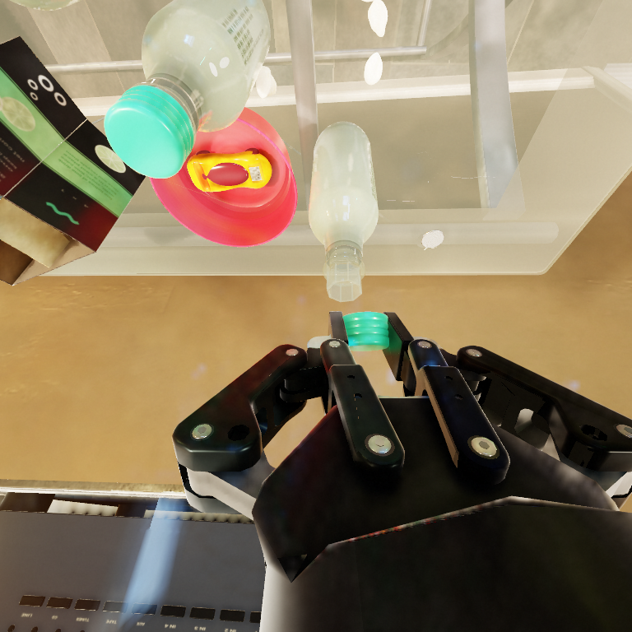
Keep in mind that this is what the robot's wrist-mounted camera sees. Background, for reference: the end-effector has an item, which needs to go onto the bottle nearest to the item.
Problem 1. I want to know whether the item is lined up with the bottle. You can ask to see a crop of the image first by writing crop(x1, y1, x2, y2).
crop(300, 240, 440, 380)
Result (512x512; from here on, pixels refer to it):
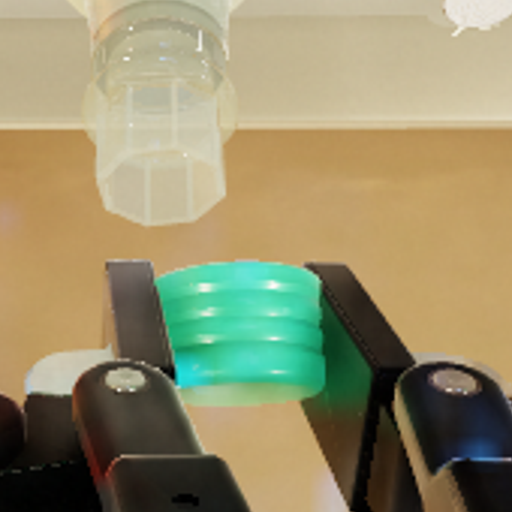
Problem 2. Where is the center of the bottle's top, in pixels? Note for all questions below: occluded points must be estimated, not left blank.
(161, 186)
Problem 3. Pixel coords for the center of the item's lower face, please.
(232, 282)
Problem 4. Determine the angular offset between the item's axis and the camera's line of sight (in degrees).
76
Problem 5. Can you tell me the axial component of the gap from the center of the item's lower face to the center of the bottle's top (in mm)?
15.3
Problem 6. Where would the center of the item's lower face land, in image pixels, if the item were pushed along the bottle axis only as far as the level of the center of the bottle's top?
(227, 203)
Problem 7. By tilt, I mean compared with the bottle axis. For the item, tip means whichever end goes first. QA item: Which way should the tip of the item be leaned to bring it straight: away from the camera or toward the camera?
The tip should be leaned 20° away from the camera.
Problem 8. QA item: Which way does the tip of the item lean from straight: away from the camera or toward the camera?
The tip leans 20° toward the camera.
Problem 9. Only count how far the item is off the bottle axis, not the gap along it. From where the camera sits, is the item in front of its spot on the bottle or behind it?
behind
